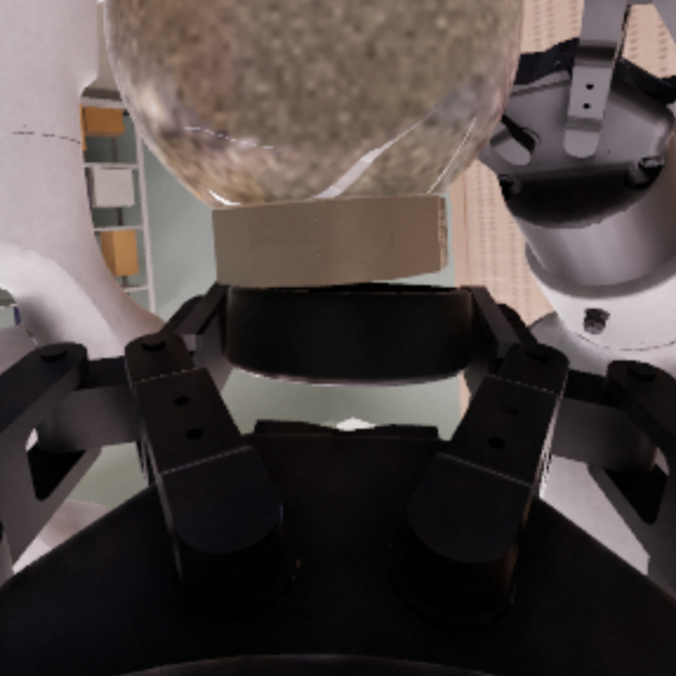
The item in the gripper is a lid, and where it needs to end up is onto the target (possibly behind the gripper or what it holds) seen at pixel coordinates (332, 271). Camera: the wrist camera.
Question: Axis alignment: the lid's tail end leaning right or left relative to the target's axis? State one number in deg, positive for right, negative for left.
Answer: -4.7

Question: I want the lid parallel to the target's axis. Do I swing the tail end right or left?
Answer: Right

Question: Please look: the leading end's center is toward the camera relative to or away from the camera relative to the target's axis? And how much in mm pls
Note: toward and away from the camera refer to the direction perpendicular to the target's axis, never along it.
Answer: Can't tell exactly from this view: somewhere between 0.0 mm and 25.0 mm away. I'd look again from closer, or from another side.

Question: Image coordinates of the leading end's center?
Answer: [349, 285]

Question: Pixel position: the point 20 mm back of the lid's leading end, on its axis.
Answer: [347, 358]

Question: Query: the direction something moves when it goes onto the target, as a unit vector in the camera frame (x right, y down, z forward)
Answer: [-0.06, -1.00, -0.06]

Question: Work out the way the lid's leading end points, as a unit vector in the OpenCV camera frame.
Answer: [0.02, -1.00, 0.02]

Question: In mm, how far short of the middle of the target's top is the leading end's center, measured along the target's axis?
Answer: 5.3 mm

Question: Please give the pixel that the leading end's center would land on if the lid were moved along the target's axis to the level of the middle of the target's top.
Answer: [348, 266]
